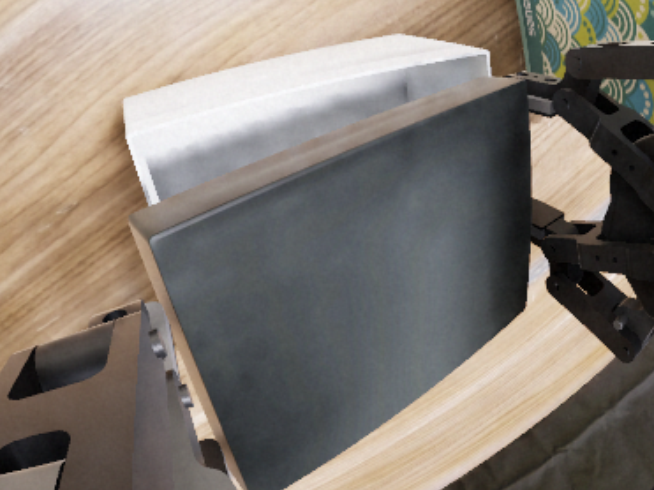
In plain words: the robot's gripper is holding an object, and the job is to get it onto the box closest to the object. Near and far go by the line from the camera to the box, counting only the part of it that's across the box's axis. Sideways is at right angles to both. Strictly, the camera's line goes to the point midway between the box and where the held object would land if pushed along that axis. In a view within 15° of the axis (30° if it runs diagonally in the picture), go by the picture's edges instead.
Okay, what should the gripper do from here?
Swing the object's back end 16° toward the bottom of the picture and 5° nearer to the camera, pivoting on its leading end. Move the object 9 mm toward the top of the picture and 8 mm nearer to the camera. Then push it straight on.
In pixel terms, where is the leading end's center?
(374, 267)
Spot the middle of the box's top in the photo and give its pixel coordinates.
(348, 207)
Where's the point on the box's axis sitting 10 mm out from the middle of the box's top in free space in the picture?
(358, 216)
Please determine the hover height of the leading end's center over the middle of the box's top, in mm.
30
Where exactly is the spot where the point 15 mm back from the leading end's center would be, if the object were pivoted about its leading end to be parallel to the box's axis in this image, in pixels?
(392, 288)
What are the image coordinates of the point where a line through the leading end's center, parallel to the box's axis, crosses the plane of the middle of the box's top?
(343, 233)
